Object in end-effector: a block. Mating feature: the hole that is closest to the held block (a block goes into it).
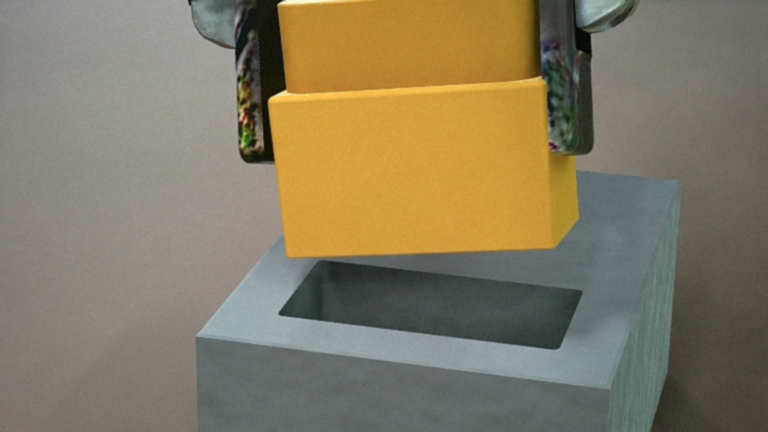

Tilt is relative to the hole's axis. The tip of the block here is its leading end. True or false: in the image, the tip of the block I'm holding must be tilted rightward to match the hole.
False

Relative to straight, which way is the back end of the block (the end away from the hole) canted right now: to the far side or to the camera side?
Far side

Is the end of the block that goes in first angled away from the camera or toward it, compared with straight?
toward

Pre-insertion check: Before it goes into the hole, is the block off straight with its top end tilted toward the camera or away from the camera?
Its top end is tilted 10.3° away from the camera.
